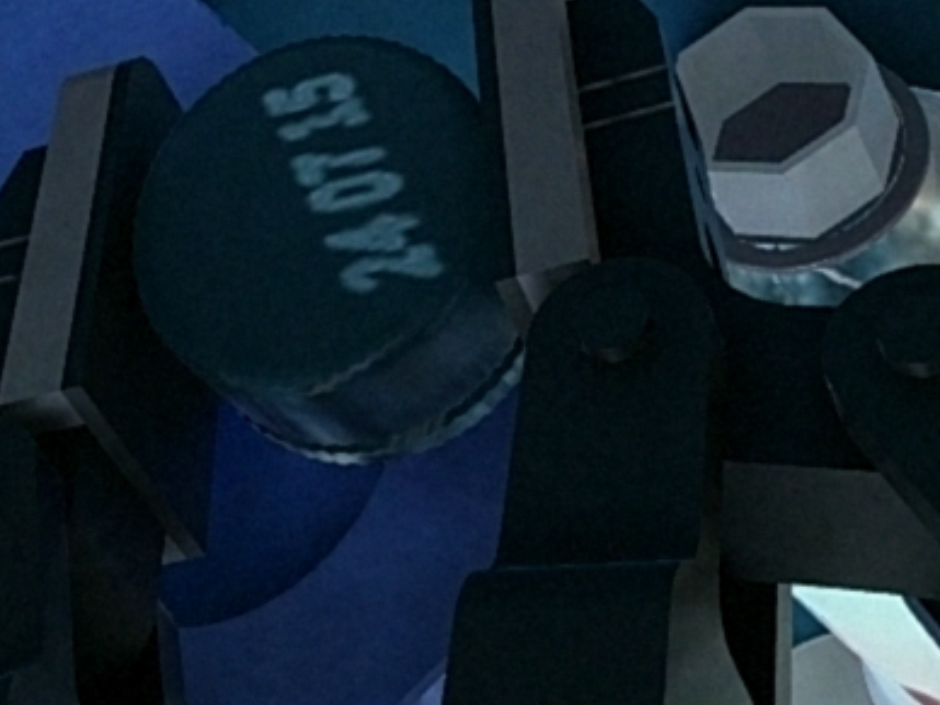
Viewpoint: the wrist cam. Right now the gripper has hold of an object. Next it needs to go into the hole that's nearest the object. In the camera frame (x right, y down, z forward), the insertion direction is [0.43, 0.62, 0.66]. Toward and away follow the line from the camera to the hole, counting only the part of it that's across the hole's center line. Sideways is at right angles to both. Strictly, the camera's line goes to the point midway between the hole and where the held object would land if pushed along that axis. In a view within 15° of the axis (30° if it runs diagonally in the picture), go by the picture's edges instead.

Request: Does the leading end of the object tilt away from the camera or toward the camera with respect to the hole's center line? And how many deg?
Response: Away, 15°
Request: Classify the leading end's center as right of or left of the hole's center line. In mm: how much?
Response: Right, 19 mm
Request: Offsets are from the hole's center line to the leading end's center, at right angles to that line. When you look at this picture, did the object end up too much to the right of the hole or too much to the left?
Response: right
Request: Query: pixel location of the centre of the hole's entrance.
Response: [226, 446]
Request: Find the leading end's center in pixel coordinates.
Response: [380, 281]
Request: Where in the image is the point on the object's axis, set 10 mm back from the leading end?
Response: [341, 237]
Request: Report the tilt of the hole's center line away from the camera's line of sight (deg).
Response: 42°
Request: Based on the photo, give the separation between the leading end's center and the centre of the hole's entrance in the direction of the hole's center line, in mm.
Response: 13 mm
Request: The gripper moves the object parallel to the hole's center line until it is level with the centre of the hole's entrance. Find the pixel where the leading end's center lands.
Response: [444, 358]
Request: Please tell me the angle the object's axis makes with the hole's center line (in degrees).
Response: 15°
